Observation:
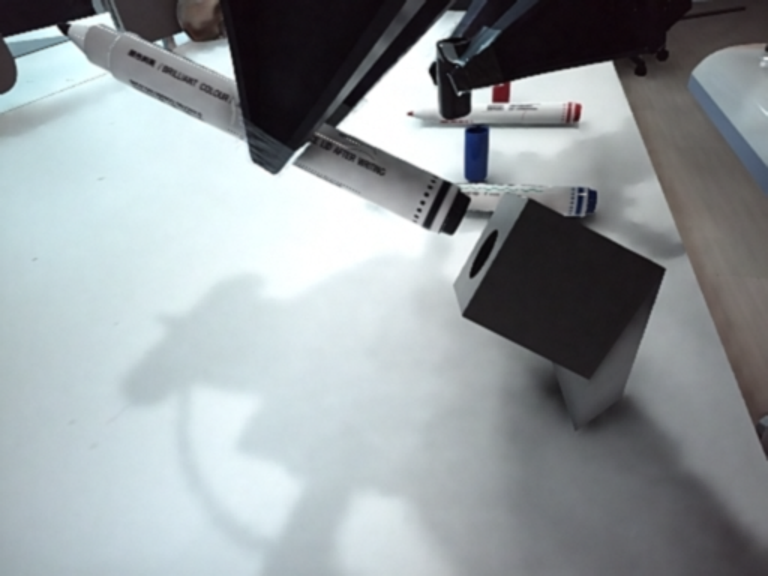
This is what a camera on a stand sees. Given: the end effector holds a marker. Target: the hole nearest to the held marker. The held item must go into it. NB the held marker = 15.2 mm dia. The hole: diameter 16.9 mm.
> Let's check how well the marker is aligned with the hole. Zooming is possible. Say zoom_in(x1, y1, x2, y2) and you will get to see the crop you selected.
zoom_in(320, 80, 630, 390)
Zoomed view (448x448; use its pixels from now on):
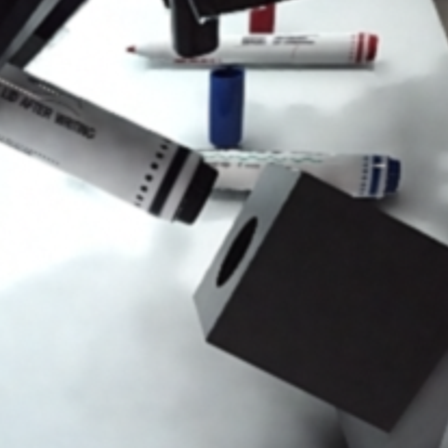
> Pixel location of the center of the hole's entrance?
(236, 251)
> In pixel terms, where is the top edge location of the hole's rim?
(255, 216)
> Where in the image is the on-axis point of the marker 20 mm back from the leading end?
(116, 156)
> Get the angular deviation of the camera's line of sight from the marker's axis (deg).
88
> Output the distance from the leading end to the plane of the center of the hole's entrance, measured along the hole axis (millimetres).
11.8
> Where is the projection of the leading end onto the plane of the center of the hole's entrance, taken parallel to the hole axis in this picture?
(257, 225)
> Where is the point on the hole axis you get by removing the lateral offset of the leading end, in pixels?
(187, 227)
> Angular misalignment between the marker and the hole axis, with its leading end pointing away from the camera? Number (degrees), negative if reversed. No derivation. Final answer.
-5
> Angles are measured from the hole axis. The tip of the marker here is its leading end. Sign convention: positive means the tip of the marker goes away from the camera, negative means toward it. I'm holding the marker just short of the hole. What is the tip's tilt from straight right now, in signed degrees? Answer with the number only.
-5
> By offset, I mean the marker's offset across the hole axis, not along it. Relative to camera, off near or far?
Near
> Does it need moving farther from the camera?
Yes.
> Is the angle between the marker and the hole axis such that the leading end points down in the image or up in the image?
Up
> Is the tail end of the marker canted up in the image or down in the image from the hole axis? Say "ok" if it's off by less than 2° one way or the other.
ok
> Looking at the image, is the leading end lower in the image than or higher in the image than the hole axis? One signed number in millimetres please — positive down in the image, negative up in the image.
-6.7
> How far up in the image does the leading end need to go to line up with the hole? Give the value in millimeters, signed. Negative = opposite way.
-6.7
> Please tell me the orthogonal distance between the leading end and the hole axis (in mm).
8.9
